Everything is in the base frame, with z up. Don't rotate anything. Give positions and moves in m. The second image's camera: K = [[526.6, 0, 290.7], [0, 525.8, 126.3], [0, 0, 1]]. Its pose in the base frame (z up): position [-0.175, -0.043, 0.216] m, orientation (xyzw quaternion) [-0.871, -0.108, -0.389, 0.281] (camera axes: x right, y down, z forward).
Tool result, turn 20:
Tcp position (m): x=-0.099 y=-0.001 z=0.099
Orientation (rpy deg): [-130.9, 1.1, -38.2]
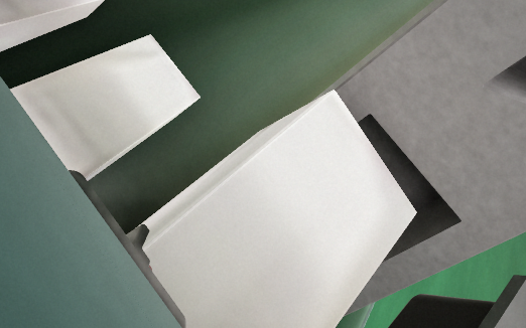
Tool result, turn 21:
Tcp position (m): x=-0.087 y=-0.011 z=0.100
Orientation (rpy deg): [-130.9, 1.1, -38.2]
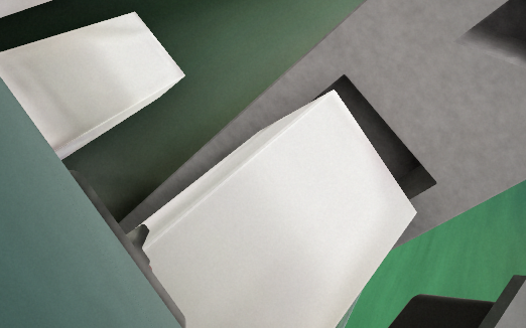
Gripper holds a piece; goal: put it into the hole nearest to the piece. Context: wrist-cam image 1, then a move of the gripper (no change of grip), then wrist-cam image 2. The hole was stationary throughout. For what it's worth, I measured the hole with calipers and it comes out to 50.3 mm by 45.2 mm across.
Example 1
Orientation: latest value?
[-130.9, 1.1, -38.2]
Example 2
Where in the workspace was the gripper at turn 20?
x=-0.099 y=-0.001 z=0.099
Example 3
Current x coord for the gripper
-0.087 m
